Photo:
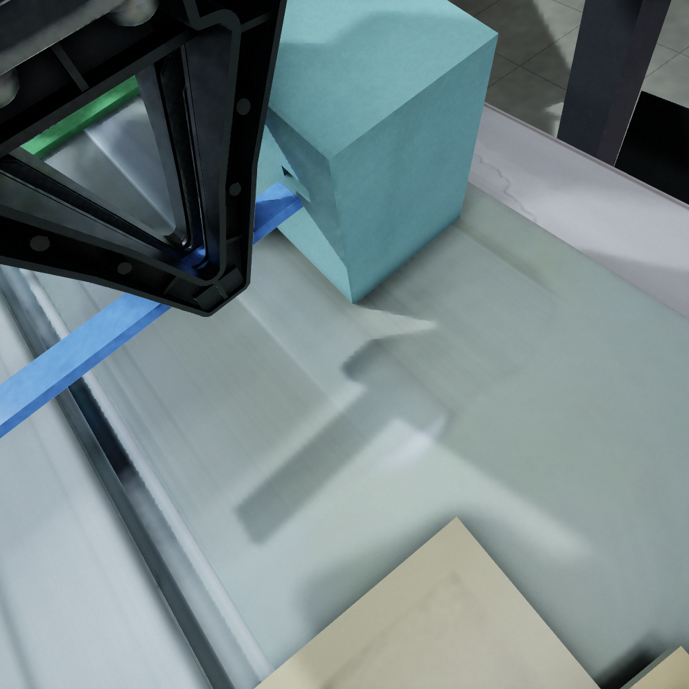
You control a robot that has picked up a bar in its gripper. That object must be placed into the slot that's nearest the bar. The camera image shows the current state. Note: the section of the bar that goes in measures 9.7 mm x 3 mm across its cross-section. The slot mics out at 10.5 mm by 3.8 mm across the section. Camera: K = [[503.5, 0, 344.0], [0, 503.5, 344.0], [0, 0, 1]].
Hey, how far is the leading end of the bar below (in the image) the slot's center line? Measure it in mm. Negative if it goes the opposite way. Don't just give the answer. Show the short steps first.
Leading end at (291, 193), slot at (295, 182)
Gap along the axis ≈ 2.0 mm
Pushed straight in, it lands at (297, 188)
Its miss has a component of 5.8 px toward the bottom of the picture
Scale that way ≈ 4.28 px/mm
Offset = 5.8 / 4.28 = 1.4 mm
Answer: 1.4

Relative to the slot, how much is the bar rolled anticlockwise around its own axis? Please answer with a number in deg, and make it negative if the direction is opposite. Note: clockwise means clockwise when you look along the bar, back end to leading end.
11

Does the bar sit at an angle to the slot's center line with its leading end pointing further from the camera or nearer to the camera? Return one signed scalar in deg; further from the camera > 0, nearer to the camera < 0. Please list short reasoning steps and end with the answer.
Leading end at (291, 193)
50 mm back along its center line: (120, 319)
If it were straight, that would be at (121, 319)
The difference has a component of 0.5 px nearer to the camera
At about 0.54 px/mm, that's 0.5 / 0.54 = 0.9 mm
Its back end leans asin(0.9 / 50) = 1° that way, so its leading end points further from the camera
Answer: 1
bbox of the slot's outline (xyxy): [281, 164, 310, 200]
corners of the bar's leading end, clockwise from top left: (278, 180), (300, 197), (303, 206), (282, 189)
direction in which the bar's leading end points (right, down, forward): [0.75, -0.63, 0.19]
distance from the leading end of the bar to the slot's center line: 2.3 mm
